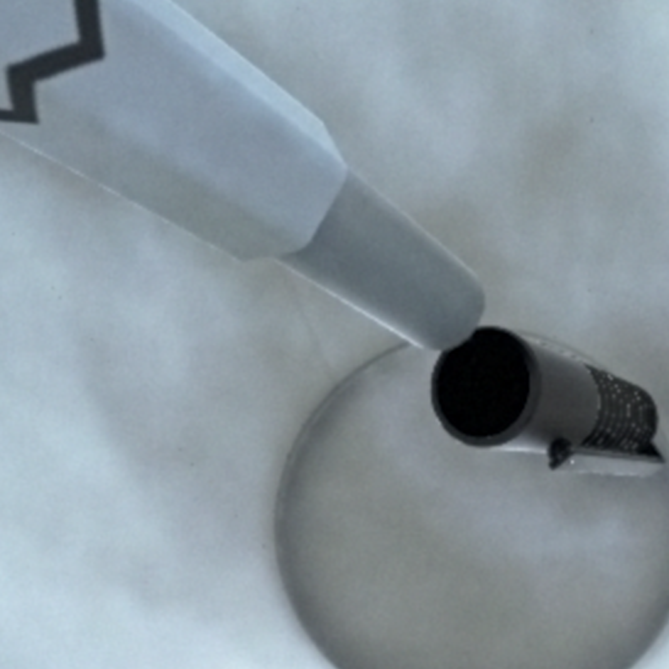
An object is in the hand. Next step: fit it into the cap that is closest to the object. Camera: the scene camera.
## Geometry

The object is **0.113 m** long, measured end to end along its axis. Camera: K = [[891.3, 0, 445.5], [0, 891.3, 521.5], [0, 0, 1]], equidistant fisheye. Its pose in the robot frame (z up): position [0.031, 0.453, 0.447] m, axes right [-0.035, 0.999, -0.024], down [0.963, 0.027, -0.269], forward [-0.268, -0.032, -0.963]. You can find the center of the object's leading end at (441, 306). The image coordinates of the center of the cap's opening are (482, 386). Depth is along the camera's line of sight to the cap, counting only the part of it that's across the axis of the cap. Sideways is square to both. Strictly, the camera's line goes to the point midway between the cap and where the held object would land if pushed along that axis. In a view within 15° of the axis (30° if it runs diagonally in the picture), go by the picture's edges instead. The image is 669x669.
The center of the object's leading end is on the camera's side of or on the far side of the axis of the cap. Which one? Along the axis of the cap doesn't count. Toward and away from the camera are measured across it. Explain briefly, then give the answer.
Leading end at (441, 306), cap at (482, 386)
Gap along the axis ≈ 5.5 mm
Pushed straight in, it lands at (468, 316)
Its miss has a component of 33.6 px away from the camera
Scale that way ≈ 8.77 px/mm
Offset = 33.6 / 8.77 = 3.8 mm
Answer: Far side

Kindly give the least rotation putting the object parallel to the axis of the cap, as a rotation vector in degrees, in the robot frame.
[4, 7, 3]

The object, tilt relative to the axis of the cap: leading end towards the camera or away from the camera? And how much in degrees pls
0 degrees

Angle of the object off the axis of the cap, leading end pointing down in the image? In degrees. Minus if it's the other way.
+9

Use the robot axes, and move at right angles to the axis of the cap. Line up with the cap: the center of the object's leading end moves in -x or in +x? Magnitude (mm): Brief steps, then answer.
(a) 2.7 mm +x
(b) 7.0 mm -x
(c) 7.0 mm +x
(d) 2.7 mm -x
Move down in the image ≈ 6.3 mm, along [0.86, -0.27, -0.43]
Move away from the camera ≈ -3.8 mm, along [-0.42, -0.85, -0.32]
x: 6.3 × 0.86 + -3.8 × -0.42 = 7.0 mm
Answer: c

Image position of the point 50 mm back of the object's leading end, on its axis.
(33, 29)

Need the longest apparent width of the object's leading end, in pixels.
93 px

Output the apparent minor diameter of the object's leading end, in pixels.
78 px

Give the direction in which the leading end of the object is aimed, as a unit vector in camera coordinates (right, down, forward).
[0.43, 0.11, 0.90]
